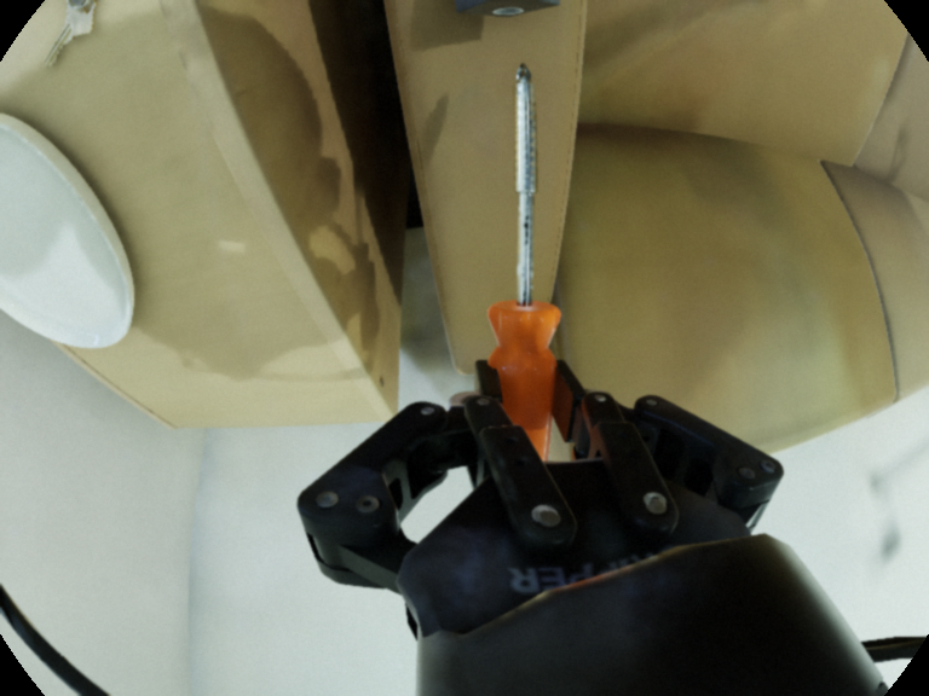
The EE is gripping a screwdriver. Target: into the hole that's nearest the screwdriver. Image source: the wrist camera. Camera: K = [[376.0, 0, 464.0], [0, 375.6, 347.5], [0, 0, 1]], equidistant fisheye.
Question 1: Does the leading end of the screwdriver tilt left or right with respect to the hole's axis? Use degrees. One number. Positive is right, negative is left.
3
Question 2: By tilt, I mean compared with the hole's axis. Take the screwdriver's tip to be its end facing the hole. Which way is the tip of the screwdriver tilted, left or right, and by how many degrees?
Right, 3 degrees
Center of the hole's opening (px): (508, 11)
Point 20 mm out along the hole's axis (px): (513, 52)
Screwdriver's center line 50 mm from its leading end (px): (526, 174)
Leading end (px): (523, 63)
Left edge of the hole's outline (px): (495, 12)
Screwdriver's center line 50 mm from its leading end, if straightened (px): (532, 173)
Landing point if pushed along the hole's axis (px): (516, 6)
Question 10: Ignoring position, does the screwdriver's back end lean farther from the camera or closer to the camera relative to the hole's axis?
Closer
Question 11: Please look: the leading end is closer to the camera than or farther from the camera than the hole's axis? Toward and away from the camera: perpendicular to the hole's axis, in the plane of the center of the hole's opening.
Closer
